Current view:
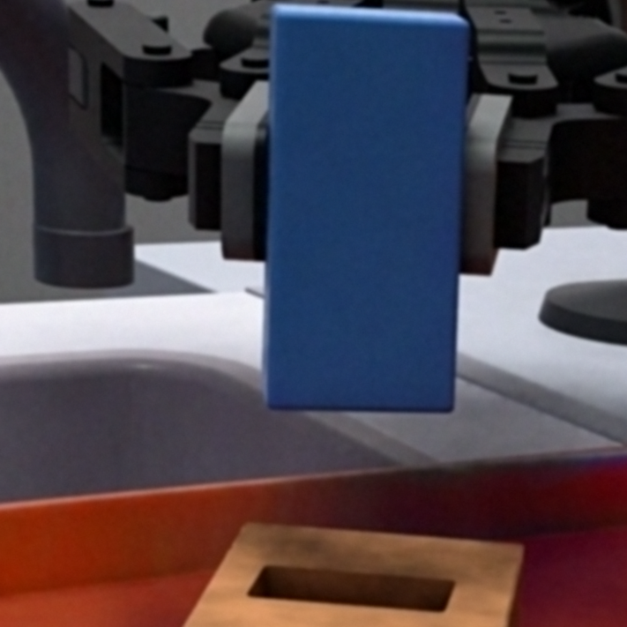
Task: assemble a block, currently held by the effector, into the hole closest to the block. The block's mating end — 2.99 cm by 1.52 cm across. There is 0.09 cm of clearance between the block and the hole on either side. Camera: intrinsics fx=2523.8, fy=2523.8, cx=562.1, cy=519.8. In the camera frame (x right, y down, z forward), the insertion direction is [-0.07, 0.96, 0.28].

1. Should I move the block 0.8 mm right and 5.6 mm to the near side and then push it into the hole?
No. Roll the block 14° clockwise, as seen from its top. Then make that move, and push it straight in.
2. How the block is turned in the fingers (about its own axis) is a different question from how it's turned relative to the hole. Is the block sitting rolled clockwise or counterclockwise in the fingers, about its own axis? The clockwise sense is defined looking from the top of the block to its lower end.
counterclockwise
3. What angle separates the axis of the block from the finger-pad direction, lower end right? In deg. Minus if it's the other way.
-1
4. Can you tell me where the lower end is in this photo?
(357, 401)
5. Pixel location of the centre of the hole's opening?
(353, 588)
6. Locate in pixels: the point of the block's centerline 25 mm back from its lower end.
(364, 245)
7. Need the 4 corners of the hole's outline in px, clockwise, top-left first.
(263, 564), (456, 580), (446, 613), (245, 596)
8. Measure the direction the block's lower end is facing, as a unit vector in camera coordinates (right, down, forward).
[-0.07, 0.96, 0.28]
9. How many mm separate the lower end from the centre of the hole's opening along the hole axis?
29.2 mm
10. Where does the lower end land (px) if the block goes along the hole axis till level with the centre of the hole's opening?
(348, 577)
